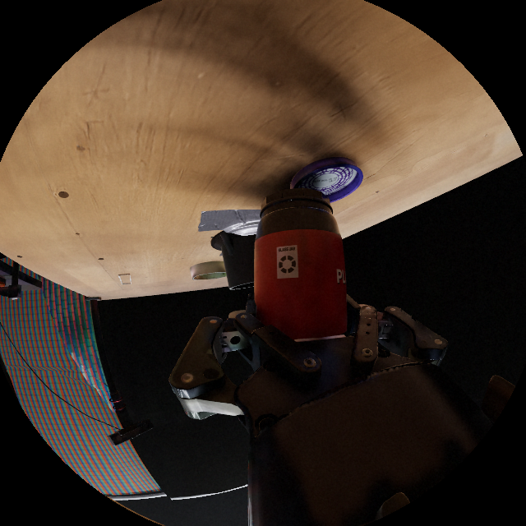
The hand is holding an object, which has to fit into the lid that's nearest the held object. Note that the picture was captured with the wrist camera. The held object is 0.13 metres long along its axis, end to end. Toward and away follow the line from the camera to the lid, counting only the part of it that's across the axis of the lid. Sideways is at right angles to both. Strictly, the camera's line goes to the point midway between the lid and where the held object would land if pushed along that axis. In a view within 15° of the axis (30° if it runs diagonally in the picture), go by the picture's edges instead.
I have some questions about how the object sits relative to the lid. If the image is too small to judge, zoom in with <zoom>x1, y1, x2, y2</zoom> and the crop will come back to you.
<zoom>160, 110, 410, 360</zoom>
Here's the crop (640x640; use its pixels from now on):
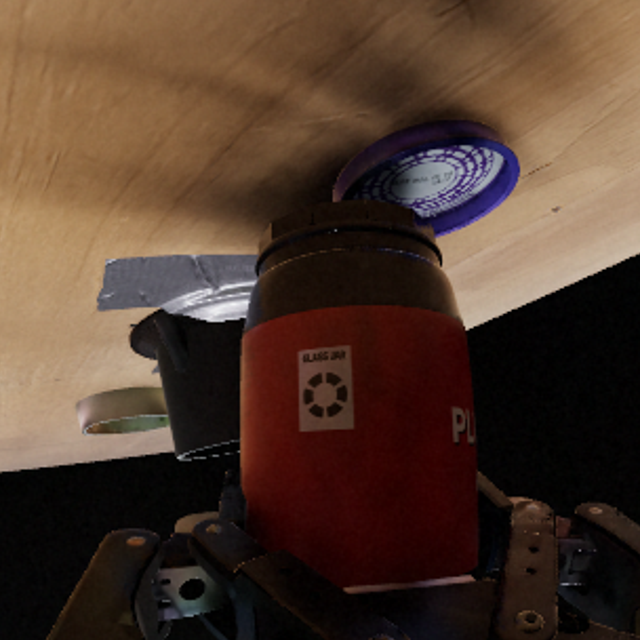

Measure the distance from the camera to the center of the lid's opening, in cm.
17.6 cm

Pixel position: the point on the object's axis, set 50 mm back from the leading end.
(356, 387)

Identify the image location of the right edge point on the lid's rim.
(510, 175)

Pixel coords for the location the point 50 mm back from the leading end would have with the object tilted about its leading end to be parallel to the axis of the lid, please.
(386, 384)

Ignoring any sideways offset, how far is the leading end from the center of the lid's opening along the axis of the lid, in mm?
7 mm

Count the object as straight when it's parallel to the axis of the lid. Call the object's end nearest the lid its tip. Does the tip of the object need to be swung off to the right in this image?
No.

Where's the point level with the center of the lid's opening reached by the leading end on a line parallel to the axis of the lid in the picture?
(341, 224)

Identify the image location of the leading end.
(346, 242)

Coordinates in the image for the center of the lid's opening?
(430, 198)
